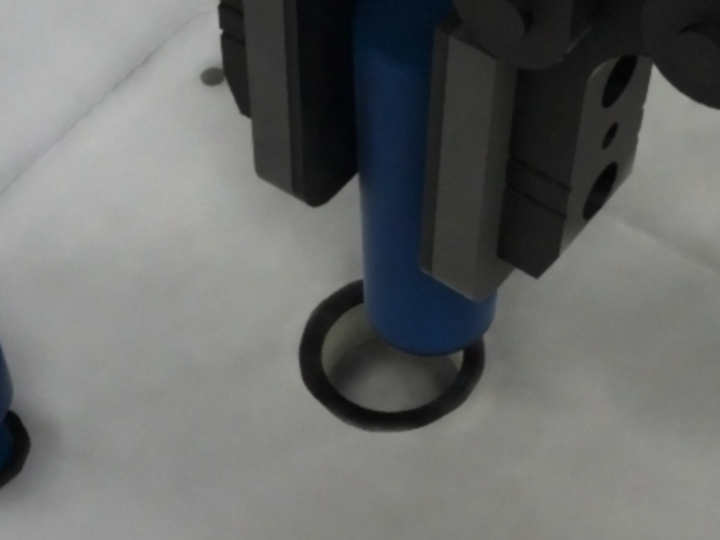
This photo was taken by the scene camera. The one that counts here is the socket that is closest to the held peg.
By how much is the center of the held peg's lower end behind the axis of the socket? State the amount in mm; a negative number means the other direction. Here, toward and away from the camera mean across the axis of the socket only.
2

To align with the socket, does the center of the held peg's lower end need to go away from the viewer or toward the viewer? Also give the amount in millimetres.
2 mm toward

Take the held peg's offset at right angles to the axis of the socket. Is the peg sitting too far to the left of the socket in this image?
No
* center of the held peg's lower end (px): (430, 304)
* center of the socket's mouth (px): (392, 351)
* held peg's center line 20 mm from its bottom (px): (430, 198)
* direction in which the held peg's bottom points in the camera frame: [-0.03, 0.65, 0.76]
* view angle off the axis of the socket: 34°
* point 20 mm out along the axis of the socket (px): (388, 251)
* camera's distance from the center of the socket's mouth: 22.1 cm
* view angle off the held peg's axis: 35°
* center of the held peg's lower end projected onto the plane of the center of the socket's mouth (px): (430, 338)
